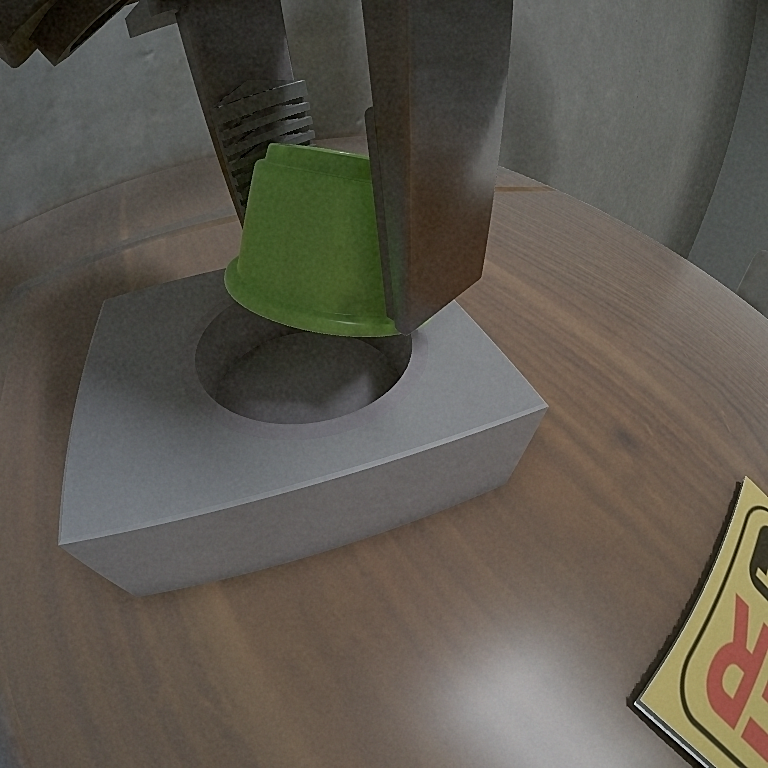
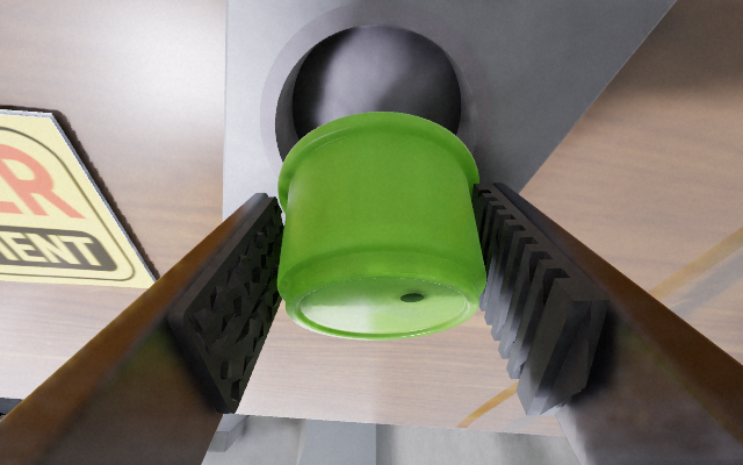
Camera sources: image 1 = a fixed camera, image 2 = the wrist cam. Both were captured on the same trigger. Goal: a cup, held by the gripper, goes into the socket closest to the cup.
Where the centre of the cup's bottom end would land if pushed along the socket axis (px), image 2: (378, 178)
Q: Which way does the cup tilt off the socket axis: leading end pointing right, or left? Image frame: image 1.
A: Left
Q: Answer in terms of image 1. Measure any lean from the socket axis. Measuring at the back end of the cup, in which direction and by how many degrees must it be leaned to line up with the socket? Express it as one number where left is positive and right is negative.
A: +11°
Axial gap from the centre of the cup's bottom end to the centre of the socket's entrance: 10 mm
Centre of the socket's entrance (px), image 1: (301, 337)
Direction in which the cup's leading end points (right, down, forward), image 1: [-0.22, 0.81, 0.55]
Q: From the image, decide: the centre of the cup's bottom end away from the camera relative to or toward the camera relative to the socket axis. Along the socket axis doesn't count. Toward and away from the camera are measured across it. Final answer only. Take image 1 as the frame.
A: Away
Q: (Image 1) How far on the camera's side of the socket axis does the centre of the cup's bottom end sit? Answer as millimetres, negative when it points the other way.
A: -6
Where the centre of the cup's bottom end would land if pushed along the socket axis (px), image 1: (332, 321)
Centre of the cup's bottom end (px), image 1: (330, 286)
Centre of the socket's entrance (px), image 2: (375, 146)
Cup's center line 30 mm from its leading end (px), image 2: (381, 309)
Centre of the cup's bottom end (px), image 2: (378, 198)
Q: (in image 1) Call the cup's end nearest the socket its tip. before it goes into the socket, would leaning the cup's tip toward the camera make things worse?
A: yes
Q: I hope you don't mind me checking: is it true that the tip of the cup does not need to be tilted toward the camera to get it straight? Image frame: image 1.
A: Yes
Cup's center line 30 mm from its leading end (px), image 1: (355, 161)
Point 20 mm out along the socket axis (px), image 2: (374, 185)
